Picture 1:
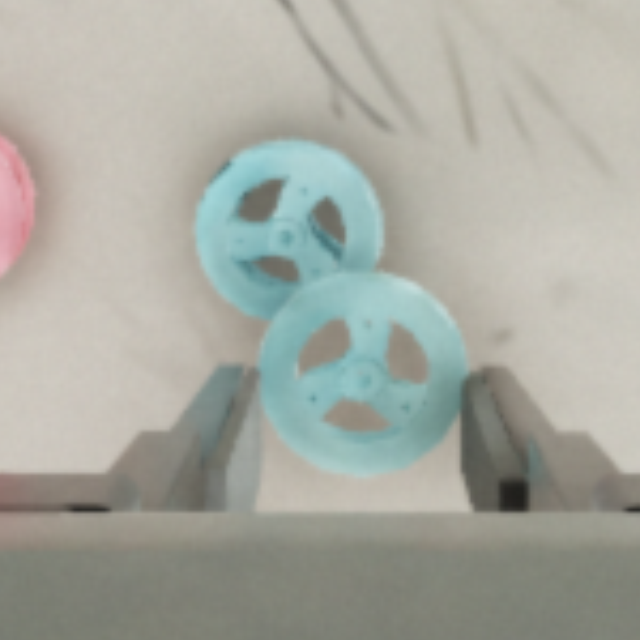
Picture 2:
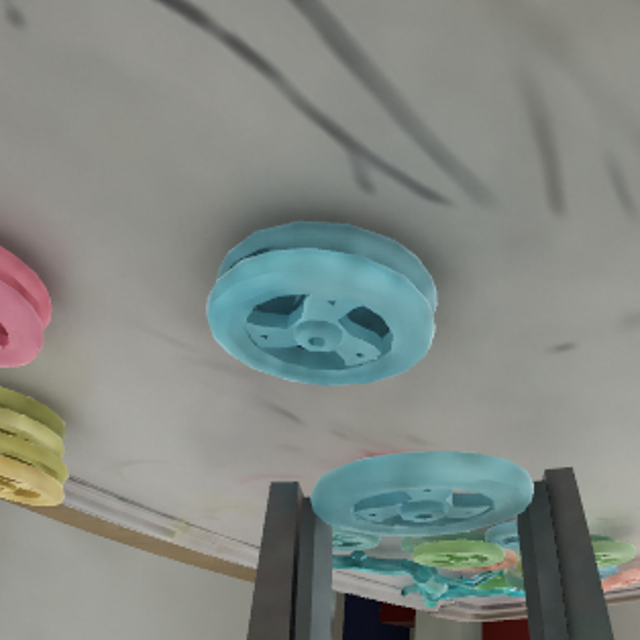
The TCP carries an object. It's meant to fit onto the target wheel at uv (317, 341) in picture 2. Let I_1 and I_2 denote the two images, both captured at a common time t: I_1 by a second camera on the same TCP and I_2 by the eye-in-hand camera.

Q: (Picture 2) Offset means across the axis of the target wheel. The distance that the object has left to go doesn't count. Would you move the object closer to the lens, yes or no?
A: Yes

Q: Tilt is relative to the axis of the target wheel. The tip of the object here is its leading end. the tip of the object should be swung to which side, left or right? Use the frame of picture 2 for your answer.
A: right

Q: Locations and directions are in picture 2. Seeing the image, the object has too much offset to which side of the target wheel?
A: The right

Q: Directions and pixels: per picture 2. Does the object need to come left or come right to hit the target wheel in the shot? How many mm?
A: Left, 15.2 mm
